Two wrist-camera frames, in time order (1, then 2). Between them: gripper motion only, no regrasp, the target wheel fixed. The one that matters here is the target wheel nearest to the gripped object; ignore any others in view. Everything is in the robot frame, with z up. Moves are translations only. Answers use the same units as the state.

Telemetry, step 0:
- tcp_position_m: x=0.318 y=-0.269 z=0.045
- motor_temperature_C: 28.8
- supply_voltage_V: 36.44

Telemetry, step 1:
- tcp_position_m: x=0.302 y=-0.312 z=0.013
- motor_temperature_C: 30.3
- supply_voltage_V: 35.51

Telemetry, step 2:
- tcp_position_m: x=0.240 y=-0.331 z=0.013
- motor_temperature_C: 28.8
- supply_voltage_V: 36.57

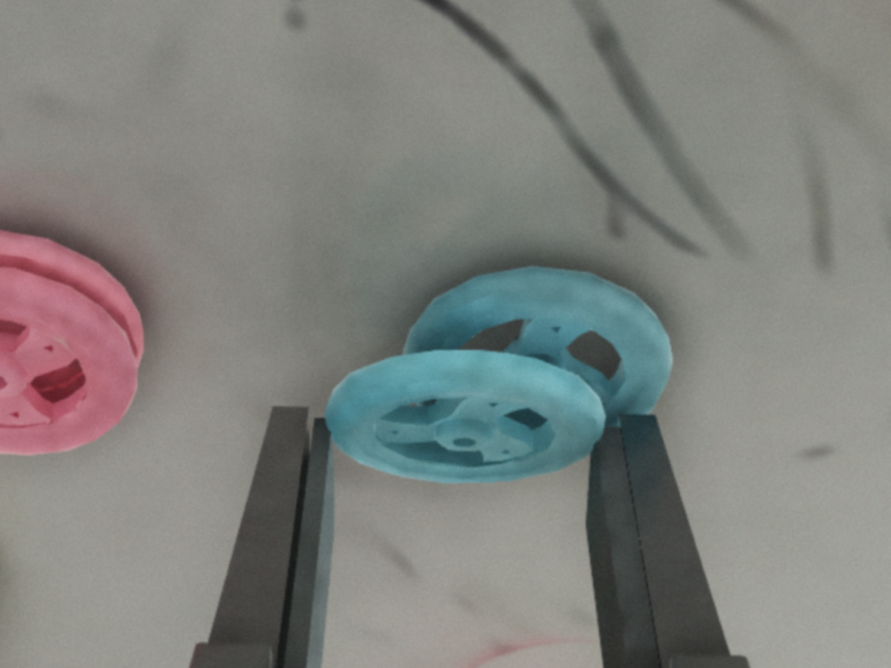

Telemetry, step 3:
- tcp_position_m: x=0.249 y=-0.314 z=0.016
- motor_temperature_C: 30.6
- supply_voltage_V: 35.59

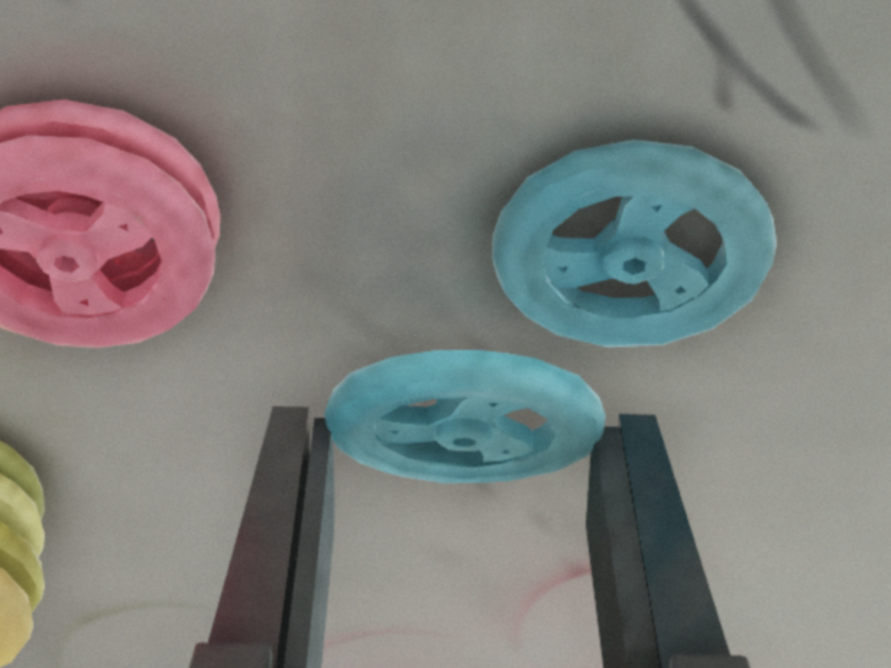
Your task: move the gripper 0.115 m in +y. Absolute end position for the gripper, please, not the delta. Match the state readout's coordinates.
x=0.249 y=-0.199 z=0.016

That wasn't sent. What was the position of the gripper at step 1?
x=0.302 y=-0.312 z=0.013

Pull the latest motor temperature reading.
30.6 C
